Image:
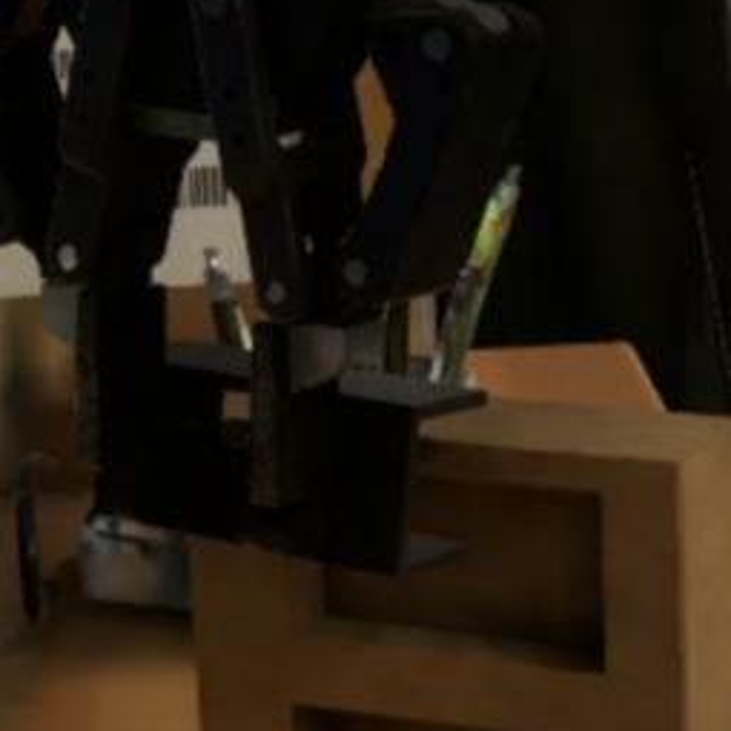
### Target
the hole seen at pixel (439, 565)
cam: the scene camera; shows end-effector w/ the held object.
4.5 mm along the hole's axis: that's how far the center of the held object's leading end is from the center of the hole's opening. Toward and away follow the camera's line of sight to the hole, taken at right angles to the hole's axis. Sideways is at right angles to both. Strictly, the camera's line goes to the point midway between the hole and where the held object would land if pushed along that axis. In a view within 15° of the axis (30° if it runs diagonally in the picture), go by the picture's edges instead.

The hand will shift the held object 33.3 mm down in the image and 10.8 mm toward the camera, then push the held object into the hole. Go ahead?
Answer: No. Tilt the held object's back end 6° down in the image and 4° away from the camera, pivoting on its leading end. Twist it 5° counterclockwise, as seen from its back end. Then make that move, and push it straight in.
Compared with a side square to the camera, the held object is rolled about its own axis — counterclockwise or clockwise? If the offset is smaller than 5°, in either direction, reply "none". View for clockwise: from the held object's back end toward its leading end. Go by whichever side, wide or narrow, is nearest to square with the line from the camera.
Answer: clockwise
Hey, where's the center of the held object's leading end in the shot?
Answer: (326, 445)
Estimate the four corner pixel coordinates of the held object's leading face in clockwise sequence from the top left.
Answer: (186, 335), (488, 390), (471, 560), (172, 497)
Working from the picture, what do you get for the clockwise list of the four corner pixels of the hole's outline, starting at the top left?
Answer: (278, 459), (600, 492), (606, 675), (287, 634)
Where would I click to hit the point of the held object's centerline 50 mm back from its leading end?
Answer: (196, 469)
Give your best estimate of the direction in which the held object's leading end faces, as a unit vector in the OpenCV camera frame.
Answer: [0.48, -0.10, 0.87]
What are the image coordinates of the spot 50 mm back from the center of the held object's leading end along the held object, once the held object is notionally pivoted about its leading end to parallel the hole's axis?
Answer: (195, 499)
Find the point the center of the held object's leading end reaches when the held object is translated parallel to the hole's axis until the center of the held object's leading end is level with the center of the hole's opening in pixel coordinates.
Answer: (337, 441)
